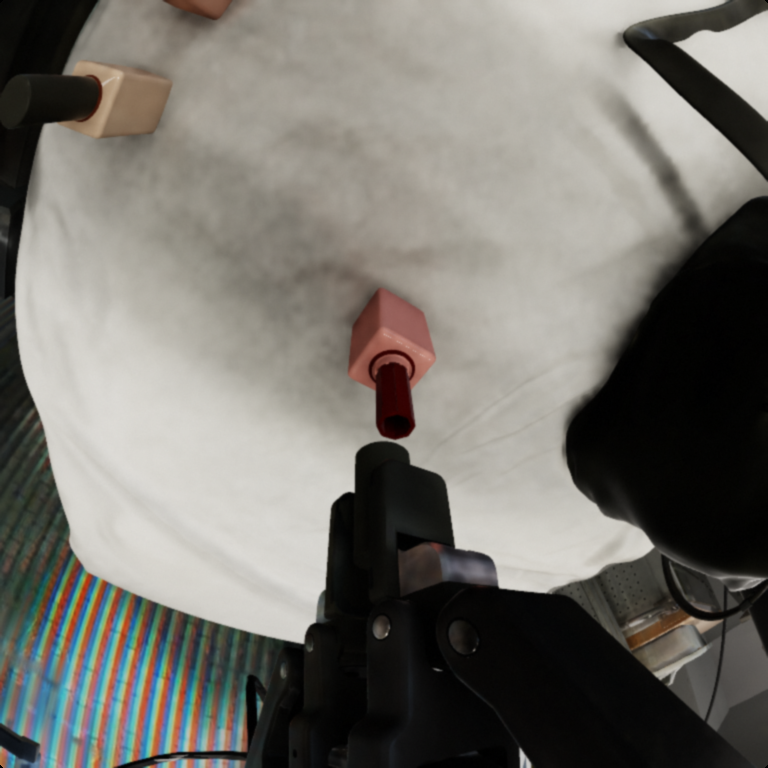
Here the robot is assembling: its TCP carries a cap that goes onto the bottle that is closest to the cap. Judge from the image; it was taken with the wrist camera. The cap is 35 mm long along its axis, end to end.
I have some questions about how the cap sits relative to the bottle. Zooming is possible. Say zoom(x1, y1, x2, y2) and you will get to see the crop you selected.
zoom(330, 380, 440, 490)
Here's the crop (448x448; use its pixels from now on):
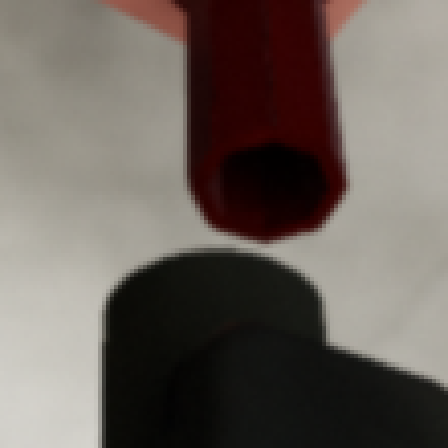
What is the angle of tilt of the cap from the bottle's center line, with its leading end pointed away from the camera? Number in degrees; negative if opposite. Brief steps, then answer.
If it were straight, the cap would be seen about 48° from end-on
It's seen about 53° from end-on
Its rear end leans 53 - 48 = 5° away from the camera, so its leading end points toward the camera
=> -5
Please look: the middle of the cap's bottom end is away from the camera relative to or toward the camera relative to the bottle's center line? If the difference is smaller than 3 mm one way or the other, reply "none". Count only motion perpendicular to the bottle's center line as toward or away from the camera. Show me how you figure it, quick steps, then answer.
Leading end at [213, 316], bottle at [268, 187]
Gap along the axis ≈ 10.0 mm
Pushed straight on, it lands at [210, 226]
Its miss has a component of 35.9 px away from the camera
Scale that way ≈ 9.0 px/mm
Offset = 35.9 / 9.0 = 4.0 mm
=> Away
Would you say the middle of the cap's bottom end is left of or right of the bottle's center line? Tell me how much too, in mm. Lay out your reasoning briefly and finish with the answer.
Leading end at [213, 316], bottle at [268, 187]
Gap along the axis ≈ 10.0 mm
Pushed straight on, it lands at [210, 226]
Its miss has a component of 59.8 px left
Scale that way ≈ 12.46 px/mm
Offset = 59.8 / 12.46 = 4.8 mm
=> 4.8 mm left
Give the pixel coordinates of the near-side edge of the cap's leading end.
[208, 246]
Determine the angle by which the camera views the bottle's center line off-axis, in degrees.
43
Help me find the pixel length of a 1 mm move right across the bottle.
12.6
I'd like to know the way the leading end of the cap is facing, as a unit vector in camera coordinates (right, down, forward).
[-0.03, -0.66, 0.75]
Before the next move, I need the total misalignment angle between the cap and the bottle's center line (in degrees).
5
